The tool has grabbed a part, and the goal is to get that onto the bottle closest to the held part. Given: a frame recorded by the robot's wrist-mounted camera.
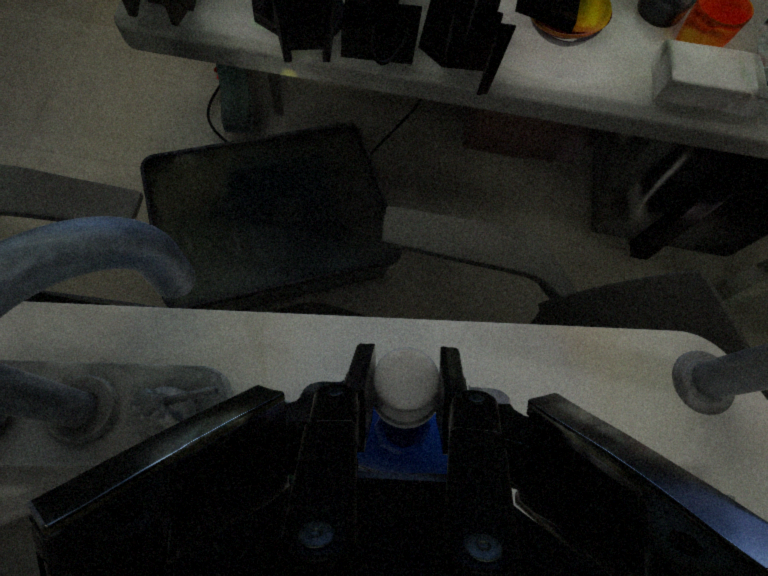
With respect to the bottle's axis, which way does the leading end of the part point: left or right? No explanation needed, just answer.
Right

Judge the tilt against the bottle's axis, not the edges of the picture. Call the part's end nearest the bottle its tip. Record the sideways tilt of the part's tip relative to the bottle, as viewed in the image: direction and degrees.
Right, 7°

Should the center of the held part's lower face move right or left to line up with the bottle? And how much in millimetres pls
1 mm right

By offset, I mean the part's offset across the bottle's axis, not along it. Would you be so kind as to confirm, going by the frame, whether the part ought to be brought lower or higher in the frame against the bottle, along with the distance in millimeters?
Lower, 10 mm

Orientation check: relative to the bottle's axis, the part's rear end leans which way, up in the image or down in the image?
Up

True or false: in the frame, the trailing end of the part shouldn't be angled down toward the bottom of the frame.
False

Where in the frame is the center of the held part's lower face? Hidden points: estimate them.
(405, 392)

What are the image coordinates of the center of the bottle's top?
(404, 424)

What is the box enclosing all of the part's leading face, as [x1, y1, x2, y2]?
[371, 359, 440, 428]

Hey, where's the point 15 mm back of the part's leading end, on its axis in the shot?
(406, 383)

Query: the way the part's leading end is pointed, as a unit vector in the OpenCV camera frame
[0.03, 0.40, 0.91]

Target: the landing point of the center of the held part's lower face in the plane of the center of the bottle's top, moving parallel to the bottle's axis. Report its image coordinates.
(401, 397)

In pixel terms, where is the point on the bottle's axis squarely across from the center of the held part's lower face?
(408, 421)

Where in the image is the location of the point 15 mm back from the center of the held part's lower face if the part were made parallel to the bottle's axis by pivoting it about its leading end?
(411, 386)

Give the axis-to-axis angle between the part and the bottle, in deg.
8
